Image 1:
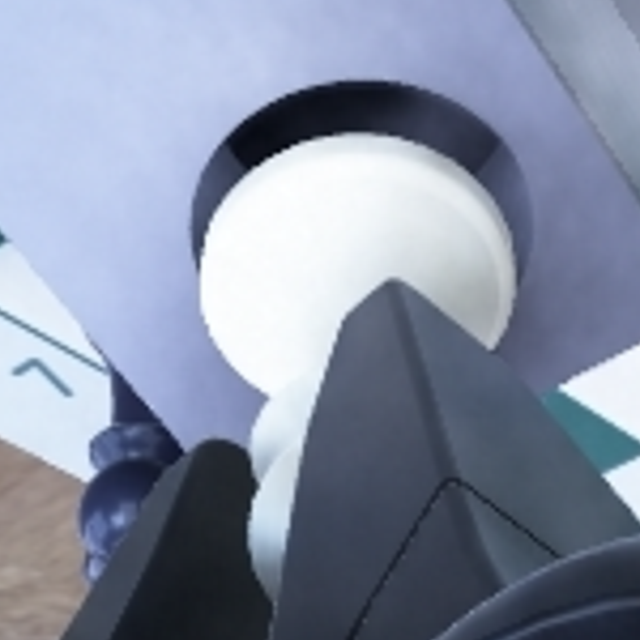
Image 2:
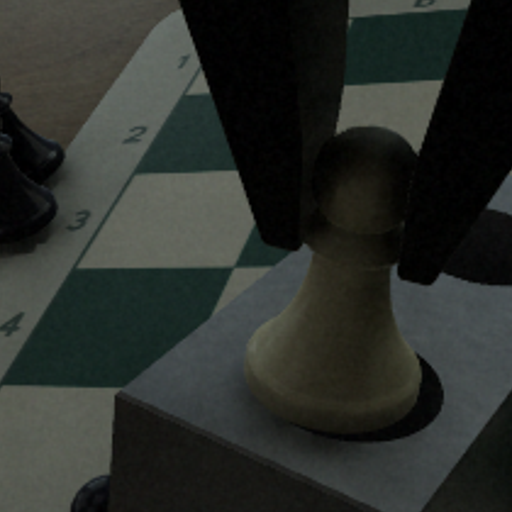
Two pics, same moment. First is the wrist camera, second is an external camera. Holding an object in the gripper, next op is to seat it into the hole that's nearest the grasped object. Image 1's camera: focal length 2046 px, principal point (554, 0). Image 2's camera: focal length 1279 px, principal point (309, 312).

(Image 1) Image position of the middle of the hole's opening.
(363, 230)

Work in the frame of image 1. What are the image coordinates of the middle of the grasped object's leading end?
(359, 261)

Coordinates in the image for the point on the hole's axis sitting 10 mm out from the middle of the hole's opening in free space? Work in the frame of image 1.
(362, 318)

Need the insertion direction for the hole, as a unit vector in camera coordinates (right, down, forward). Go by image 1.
[-0.08, -0.44, 0.89]

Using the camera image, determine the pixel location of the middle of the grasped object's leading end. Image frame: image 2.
(330, 383)

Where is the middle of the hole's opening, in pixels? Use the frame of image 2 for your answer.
(348, 381)

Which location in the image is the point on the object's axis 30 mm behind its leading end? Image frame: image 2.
(371, 151)

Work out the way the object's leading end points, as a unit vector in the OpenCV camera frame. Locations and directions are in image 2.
[-0.13, 0.83, 0.54]

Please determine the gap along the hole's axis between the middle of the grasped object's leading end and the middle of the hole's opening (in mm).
0 mm

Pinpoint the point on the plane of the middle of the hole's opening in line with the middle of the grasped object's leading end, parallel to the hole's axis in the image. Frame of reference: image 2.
(330, 383)

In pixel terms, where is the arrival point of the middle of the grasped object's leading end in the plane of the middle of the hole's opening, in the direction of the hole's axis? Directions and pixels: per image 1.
(359, 260)

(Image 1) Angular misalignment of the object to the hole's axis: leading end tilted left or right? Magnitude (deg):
0 degrees

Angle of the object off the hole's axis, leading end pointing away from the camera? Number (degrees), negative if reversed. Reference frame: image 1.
0

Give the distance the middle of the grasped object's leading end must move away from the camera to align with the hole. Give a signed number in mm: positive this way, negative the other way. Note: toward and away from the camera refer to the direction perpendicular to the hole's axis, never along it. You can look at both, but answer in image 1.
-2

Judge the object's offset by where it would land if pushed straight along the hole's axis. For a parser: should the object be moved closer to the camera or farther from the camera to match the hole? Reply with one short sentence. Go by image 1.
It should be moved closer to the camera.

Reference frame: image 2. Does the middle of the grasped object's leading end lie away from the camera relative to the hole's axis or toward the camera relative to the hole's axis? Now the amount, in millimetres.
Toward, 1 mm

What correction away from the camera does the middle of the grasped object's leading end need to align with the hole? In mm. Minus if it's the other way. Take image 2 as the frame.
1
